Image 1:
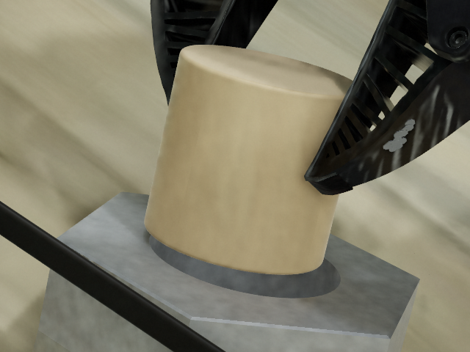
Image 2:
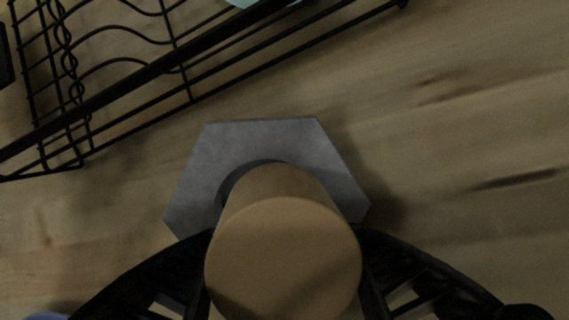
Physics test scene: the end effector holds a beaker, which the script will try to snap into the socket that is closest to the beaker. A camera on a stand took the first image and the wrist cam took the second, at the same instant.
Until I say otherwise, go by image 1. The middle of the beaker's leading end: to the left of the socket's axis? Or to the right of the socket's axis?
left
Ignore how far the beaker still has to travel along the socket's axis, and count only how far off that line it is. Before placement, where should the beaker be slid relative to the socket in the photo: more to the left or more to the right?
It should be slid more to the right.
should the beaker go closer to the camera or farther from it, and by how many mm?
closer to the camera, 4 mm
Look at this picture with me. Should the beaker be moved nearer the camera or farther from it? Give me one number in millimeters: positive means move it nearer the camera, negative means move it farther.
+4 mm
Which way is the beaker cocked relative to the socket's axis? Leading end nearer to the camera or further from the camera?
nearer
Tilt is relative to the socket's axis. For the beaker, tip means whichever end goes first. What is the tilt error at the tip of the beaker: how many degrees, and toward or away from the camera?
2° toward the camera
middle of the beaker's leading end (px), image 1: (233, 241)
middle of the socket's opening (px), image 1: (245, 258)
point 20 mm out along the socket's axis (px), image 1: (258, 198)
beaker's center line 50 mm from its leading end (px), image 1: (267, 90)
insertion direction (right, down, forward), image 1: [-0.21, 0.94, 0.28]
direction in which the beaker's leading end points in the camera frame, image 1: [-0.21, 0.95, 0.24]
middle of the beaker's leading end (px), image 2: (278, 212)
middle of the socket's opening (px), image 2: (267, 211)
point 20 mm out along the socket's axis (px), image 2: (266, 225)
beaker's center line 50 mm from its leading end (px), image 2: (283, 262)
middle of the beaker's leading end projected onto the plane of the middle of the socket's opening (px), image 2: (278, 210)
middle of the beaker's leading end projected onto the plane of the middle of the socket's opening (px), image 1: (231, 250)
